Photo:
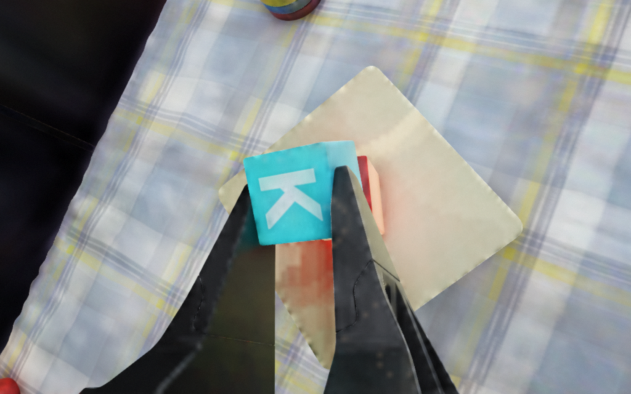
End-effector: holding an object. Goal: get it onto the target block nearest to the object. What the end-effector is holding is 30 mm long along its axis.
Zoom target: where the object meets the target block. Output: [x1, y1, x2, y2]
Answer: [250, 110, 400, 260]
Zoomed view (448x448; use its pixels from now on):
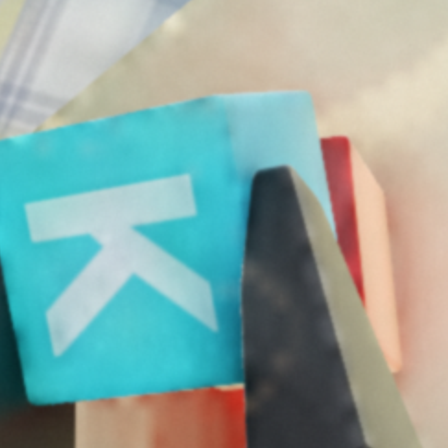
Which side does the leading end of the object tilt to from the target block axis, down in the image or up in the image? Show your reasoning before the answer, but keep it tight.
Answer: Leading end at (224,224)
30 mm back along its center line: (119,258)
If it were straight, that would be at (142,156)
The difference has a component of 94.9 px down in the image
At about 9.35 px/mm, that's 94.9 / 9.35 = 10.1 mm
Its rear end leans asin(10.1 / 30) = 20° that way, so its leading end points up in the image
Final answer: up
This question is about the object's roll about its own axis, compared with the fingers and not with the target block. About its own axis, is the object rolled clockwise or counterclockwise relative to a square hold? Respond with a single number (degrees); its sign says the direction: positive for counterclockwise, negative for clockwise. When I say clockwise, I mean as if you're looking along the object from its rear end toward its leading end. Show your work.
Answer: Across its leading end, its midline runs from (203,110) to (245,337)
Square in the fingers, that would run from (202,110) to (246,337)
So it's rolled about 1° clockwise
Final answer: -1
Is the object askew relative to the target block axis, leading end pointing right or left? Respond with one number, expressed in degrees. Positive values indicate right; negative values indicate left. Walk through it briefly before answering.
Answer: Leading end at (224,224)
30 mm back along its center line: (119,258)
If it were straight, that would be at (142,156)
The difference has a component of 28.2 px left
At about 9.08 px/mm, that's 28.2 / 9.08 = 3.1 mm
Its rear end leans asin(3.1 / 30) = 6° that way, so its leading end points right
Final answer: 6
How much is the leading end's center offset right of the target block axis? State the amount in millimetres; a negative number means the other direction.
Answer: 0.3
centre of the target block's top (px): (251,250)
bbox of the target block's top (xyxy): [142, 130, 370, 370]
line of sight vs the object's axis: 22 degrees
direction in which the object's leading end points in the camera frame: [0.38, -0.14, 0.91]
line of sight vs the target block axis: 20 degrees
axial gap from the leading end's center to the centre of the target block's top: 13.9 mm
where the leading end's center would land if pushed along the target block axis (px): (253,248)
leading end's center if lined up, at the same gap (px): (222,227)
